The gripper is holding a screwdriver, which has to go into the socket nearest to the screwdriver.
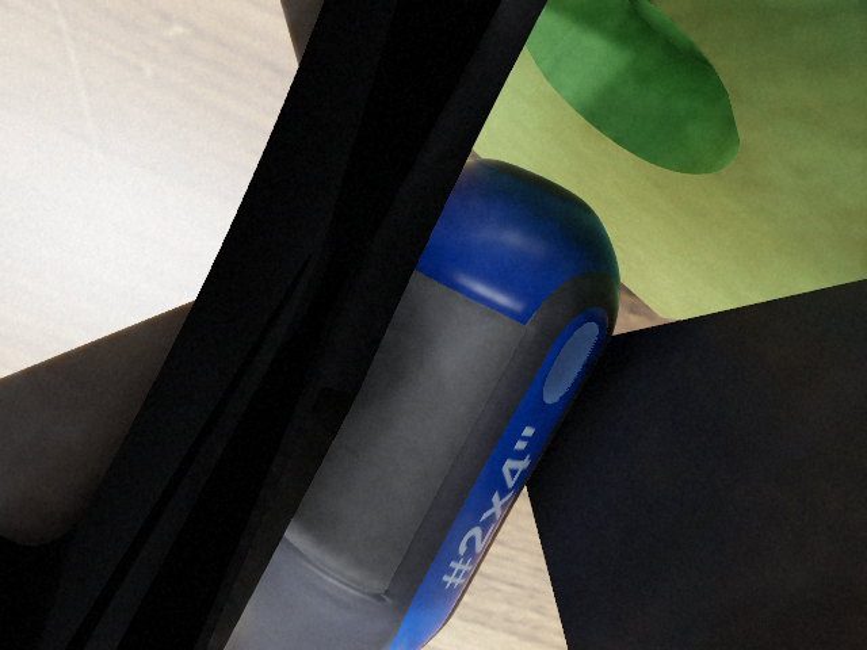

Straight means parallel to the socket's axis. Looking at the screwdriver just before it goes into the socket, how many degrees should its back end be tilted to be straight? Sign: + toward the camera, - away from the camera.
+8°
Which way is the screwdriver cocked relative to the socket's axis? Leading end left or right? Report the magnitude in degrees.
left, 14 degrees
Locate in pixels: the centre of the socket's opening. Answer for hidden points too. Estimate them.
[616, 78]
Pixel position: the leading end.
[544, 179]
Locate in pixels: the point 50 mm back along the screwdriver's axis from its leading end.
[375, 501]
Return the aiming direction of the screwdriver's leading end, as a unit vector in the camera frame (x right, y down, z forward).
[0.45, -0.88, -0.18]
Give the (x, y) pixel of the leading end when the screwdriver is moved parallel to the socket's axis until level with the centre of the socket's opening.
[625, 85]
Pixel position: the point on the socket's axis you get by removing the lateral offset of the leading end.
[535, 171]
